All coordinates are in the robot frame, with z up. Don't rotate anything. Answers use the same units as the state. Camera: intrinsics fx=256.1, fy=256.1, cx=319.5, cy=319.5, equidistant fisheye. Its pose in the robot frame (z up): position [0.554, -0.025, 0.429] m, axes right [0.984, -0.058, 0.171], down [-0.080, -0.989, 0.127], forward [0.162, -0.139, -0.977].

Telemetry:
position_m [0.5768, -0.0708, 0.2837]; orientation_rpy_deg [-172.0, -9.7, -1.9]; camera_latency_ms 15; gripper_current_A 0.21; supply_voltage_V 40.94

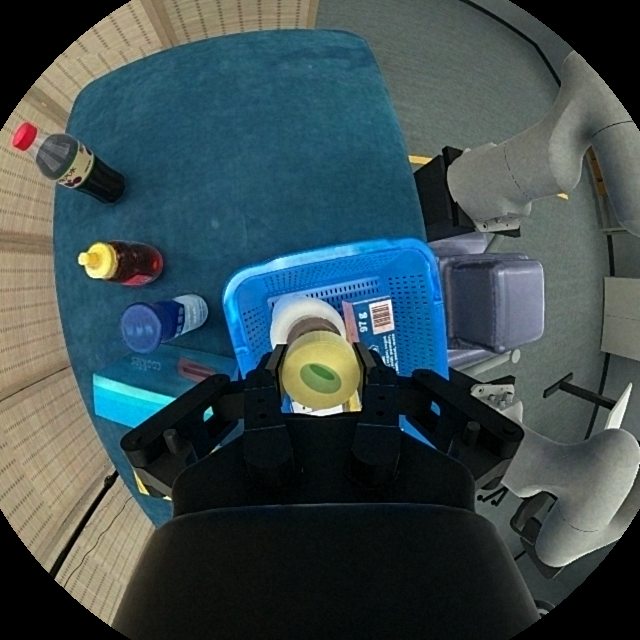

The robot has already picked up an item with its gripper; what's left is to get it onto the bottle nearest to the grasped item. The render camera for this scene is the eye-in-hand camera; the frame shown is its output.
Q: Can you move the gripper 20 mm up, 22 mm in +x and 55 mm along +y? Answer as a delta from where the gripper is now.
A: [0.0220, 0.0550, 0.0200]
